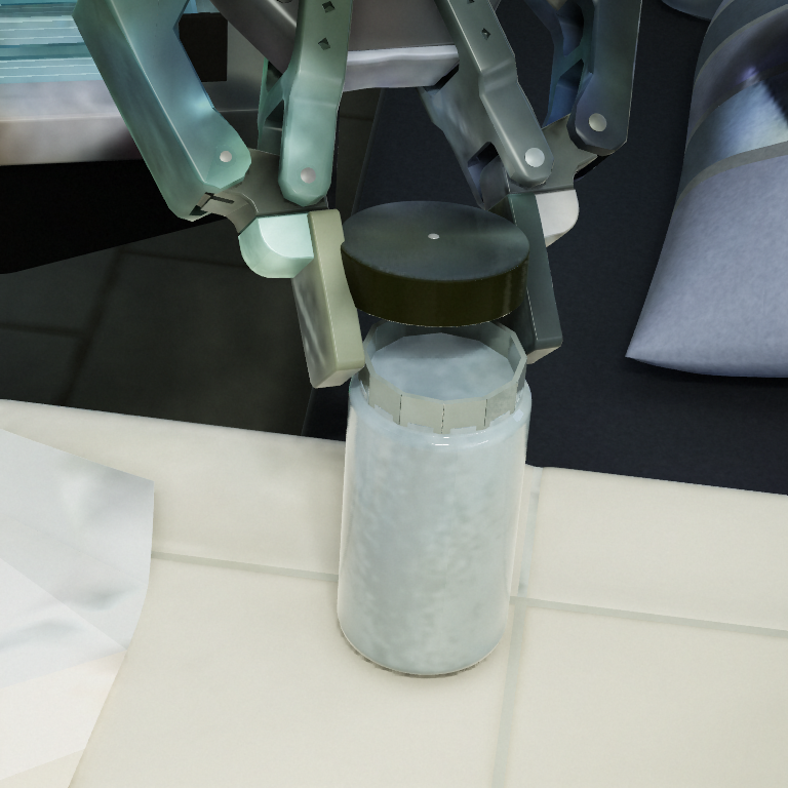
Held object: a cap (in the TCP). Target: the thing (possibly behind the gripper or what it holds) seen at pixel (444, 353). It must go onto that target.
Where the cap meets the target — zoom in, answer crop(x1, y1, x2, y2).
crop(270, 80, 600, 410)
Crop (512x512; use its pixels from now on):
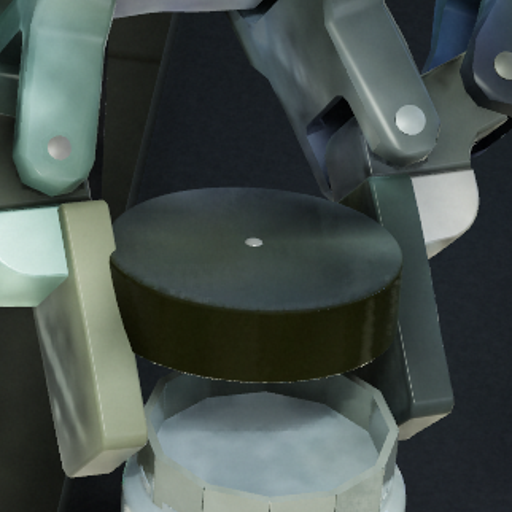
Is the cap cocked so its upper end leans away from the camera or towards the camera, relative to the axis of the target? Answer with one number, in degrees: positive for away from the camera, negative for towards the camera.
10
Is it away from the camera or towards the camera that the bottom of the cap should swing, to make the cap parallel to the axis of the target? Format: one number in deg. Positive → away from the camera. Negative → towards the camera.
10
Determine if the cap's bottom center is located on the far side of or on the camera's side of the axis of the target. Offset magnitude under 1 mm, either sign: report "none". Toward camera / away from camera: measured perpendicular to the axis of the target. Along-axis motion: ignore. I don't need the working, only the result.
Far side
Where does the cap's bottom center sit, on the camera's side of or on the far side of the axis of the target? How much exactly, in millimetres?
10.0 mm to the far side
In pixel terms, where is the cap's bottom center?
[248, 319]
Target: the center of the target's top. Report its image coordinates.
[270, 423]
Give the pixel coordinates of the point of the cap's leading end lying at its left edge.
[100, 309]
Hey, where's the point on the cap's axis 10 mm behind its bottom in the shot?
[252, 257]
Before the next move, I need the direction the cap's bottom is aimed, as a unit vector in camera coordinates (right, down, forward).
[-0.05, 0.89, 0.46]
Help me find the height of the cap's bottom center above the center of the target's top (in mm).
11.5
